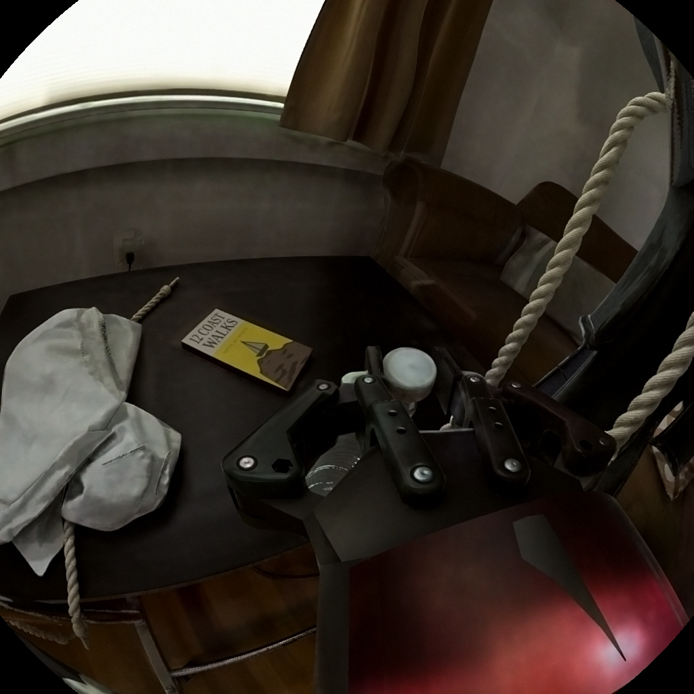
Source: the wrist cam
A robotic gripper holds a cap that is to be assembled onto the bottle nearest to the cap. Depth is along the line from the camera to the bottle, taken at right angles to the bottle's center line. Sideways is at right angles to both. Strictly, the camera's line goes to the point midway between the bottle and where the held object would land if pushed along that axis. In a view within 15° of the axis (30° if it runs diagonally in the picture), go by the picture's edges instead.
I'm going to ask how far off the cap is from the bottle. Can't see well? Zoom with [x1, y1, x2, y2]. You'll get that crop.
[350, 340, 450, 440]
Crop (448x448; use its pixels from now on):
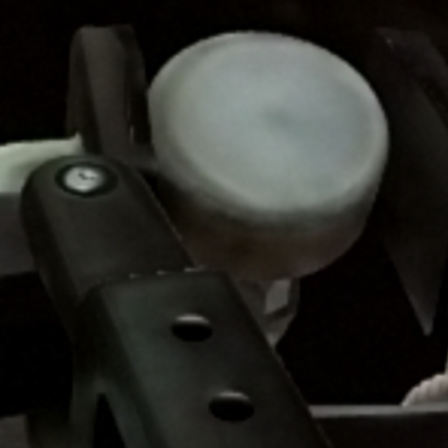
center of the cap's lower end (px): (253, 181)

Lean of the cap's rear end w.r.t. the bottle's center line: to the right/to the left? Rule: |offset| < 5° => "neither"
left

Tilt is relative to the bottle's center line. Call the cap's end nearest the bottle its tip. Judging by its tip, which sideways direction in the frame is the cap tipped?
Right
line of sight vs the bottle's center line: 46°

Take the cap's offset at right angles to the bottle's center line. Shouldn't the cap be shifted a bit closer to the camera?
Yes
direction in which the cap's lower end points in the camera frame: [0.01, 0.69, 0.73]
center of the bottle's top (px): (217, 253)
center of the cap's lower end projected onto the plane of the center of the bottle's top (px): (225, 227)

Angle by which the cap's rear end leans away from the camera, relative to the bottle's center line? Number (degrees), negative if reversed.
-12

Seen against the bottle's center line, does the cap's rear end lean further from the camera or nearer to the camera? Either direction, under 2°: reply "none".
nearer
